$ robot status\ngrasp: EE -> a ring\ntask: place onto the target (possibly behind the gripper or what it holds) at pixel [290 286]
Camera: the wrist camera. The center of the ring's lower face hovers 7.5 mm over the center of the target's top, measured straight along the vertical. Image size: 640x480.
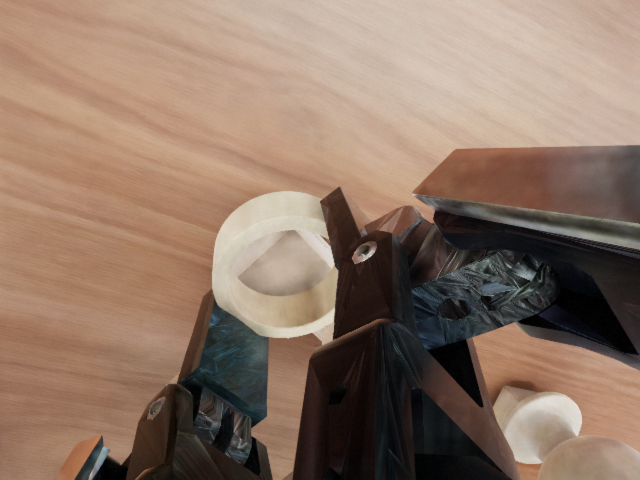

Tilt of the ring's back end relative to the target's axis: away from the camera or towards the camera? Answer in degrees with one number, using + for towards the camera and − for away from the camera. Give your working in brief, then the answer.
If it were straight, the ring would be seen about 19° from end-on
It's seen about 34° from end-on
Its back end leans 34 - 19 = 15° away from the camera, so its leading end points towards the camera
Final answer: -15
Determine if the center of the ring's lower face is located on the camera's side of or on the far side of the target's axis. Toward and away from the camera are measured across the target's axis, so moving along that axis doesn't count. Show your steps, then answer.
Leading end at [284, 252], target at [290, 286]
Gap along the axis ≈ 7.5 mm
Pushed straight on, it lands at [283, 244]
Its miss has a component of 42.2 px towards the camera
Scale that way ≈ 2.9 px/mm
Offset = 42.2 / 2.9 = 14.6 mm
Final answer: Camera's side
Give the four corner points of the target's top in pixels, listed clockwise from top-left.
[226, 285], [292, 226], [350, 286], [287, 340]
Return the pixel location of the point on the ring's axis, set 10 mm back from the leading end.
[288, 271]
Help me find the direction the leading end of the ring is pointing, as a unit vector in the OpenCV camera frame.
[-0.17, -0.52, 0.84]
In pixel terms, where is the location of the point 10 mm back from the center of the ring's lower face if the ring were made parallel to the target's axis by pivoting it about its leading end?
[286, 264]
